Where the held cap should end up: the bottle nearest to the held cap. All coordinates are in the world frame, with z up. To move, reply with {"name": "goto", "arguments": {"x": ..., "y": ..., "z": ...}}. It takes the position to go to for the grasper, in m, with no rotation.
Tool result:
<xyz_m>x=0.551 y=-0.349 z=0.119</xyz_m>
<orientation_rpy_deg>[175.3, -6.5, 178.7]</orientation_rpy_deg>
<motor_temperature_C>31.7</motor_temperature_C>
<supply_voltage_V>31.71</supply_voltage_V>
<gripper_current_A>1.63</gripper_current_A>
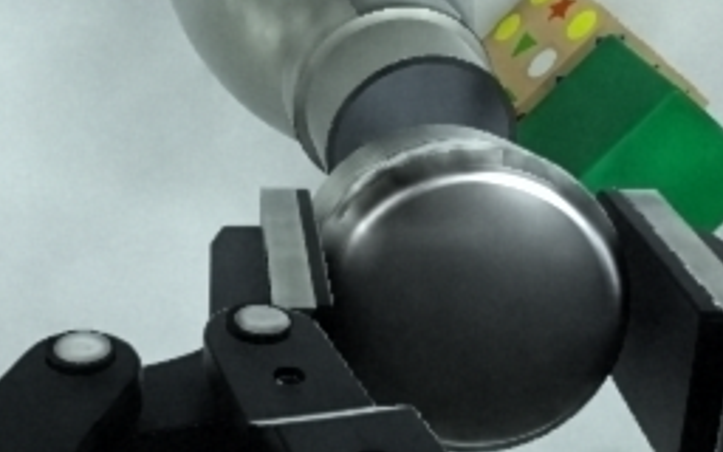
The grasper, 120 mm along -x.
{"name": "goto", "arguments": {"x": 0.431, "y": -0.349, "z": 0.119}}
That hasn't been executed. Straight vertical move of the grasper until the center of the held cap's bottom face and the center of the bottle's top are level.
{"name": "goto", "arguments": {"x": 0.551, "y": -0.349, "z": 0.087}}
